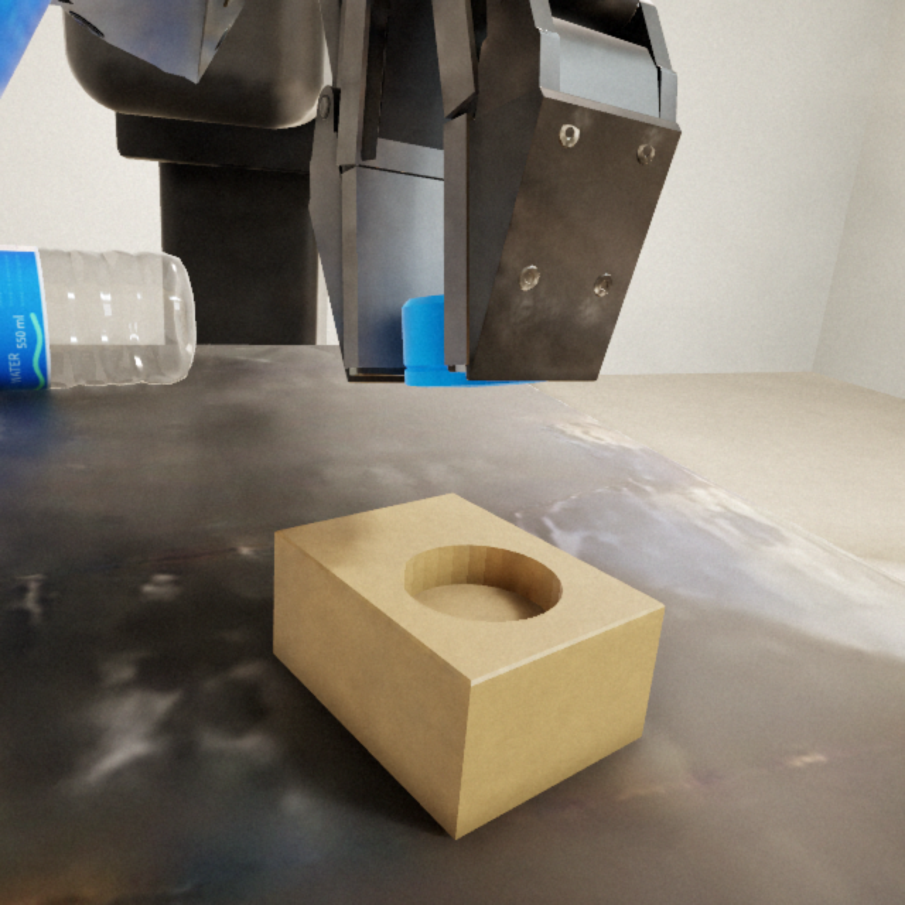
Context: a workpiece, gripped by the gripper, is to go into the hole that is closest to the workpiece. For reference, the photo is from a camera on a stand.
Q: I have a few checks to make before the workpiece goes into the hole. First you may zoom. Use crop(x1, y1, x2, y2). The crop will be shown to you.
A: crop(270, 320, 700, 750)
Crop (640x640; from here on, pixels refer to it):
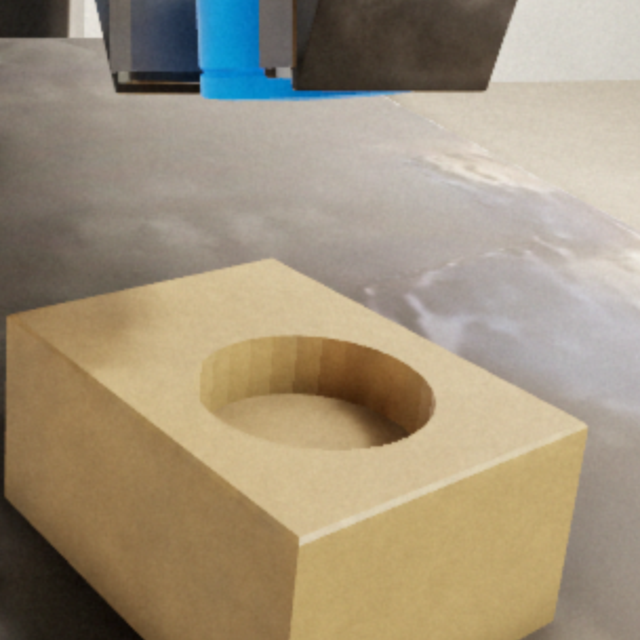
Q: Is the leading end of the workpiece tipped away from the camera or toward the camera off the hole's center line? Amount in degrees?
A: 10° toward
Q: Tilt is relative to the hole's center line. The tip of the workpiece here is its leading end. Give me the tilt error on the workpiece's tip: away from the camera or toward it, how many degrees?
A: Toward the camera, 10°
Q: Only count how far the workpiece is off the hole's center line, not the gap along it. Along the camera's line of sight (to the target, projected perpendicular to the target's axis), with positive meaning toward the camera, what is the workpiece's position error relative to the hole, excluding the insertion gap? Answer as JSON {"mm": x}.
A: {"mm": -3}
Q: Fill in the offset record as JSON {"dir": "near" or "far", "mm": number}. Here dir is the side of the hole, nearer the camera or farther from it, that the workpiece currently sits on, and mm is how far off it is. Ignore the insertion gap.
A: {"dir": "far", "mm": 3}
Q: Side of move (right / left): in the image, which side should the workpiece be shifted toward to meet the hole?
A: Right
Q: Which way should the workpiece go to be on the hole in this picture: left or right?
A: right
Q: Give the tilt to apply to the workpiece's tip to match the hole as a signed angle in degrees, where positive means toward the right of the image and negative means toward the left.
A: -8°
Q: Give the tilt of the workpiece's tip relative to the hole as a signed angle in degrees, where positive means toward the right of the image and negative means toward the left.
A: +8°
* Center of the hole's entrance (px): (314, 387)
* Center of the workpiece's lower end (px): (323, 93)
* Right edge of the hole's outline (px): (436, 400)
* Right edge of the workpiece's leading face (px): (447, 86)
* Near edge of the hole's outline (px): (309, 448)
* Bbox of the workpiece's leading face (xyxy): [202, 84, 447, 103]
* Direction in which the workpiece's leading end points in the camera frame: [0.06, 0.99, 0.14]
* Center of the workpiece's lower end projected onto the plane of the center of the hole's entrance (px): (297, 375)
